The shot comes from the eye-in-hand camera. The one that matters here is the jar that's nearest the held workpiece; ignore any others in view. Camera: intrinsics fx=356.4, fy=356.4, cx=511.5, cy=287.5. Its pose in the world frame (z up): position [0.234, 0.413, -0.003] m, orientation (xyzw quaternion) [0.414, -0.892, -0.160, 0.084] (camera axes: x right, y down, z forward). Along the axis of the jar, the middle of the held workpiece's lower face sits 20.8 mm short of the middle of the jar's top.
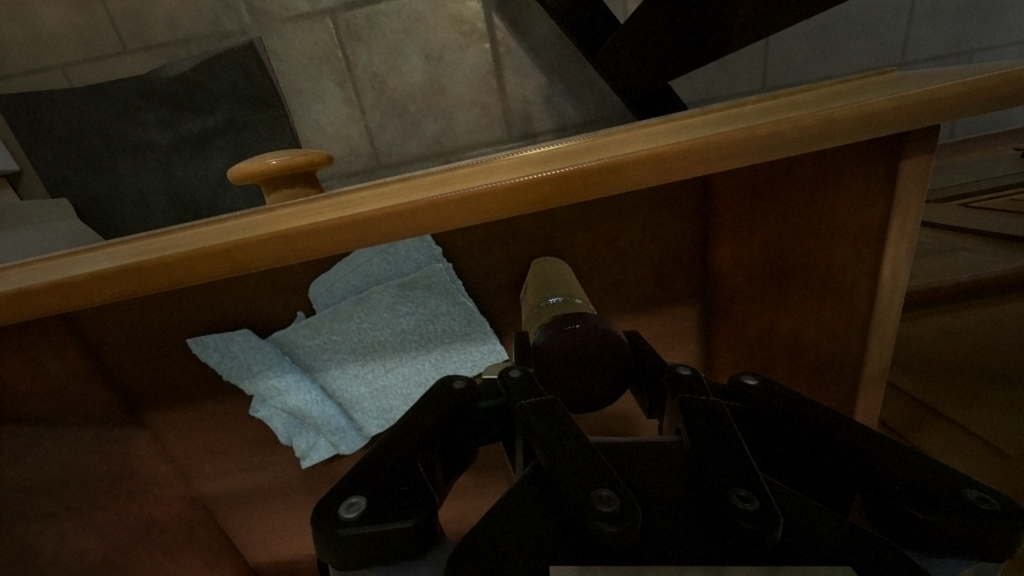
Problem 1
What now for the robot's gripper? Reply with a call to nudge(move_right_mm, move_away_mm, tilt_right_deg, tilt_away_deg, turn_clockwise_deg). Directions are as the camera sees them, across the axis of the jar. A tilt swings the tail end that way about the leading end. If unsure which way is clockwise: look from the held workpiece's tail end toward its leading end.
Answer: nudge(-3.1, 4.6, 1, -1, 0)
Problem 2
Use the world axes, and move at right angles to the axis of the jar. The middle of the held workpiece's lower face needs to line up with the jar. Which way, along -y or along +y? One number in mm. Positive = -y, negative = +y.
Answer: -4.6
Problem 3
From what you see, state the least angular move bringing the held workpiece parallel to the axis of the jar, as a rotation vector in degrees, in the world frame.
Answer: [1, 0, 0]
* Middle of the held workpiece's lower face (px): (577, 356)
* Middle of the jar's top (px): (565, 343)
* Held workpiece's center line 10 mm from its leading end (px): (581, 369)
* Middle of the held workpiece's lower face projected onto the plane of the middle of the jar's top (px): (569, 334)
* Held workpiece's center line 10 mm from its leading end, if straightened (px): (581, 369)
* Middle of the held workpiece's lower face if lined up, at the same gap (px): (573, 366)
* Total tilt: 1°
